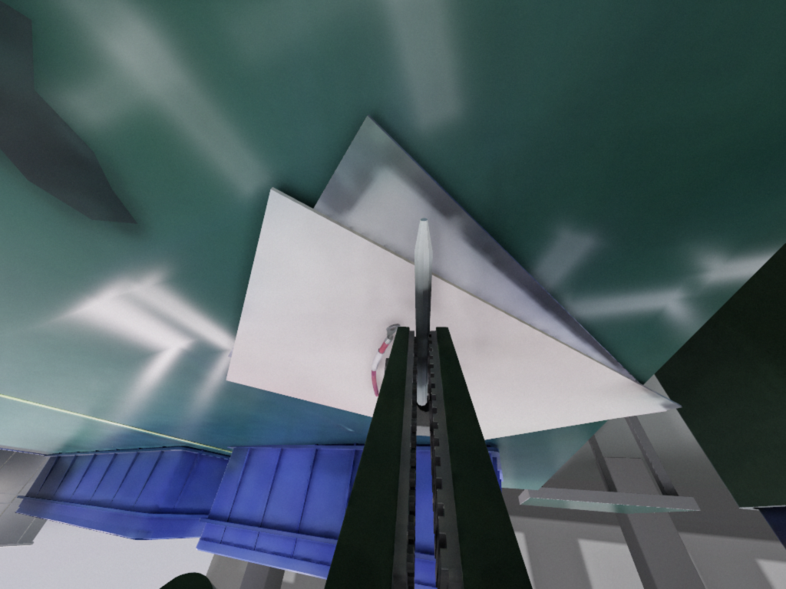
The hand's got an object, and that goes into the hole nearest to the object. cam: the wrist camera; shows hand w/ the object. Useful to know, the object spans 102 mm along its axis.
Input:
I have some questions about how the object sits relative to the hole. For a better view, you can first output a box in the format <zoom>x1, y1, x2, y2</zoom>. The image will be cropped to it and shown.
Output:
<zoom>380, 370, 480, 470</zoom>
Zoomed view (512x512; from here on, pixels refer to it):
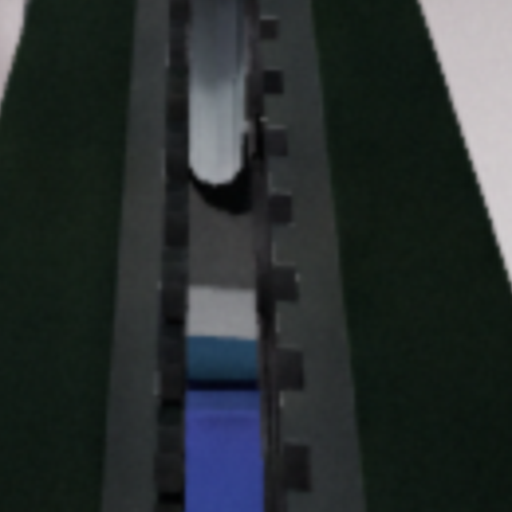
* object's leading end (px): [215, 162]
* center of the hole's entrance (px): [235, 165]
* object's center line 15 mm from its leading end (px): [215, 90]
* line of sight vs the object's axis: 26 deg
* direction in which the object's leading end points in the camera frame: [0.07, 0.76, 0.65]
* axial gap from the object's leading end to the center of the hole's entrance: 21 mm
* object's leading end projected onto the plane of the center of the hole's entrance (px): [211, 221]

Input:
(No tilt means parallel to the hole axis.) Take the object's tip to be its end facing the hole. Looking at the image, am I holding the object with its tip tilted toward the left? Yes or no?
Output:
No

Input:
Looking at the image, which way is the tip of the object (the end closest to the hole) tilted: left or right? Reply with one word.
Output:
right

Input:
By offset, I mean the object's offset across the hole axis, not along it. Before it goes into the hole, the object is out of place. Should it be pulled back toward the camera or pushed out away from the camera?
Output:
Pushed out

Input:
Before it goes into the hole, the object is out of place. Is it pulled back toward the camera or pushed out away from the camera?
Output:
Pulled back

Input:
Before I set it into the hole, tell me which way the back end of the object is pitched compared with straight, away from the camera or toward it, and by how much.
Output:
Away from the camera by 8°

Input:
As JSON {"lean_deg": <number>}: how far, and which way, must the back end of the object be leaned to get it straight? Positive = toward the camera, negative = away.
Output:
{"lean_deg": 8}
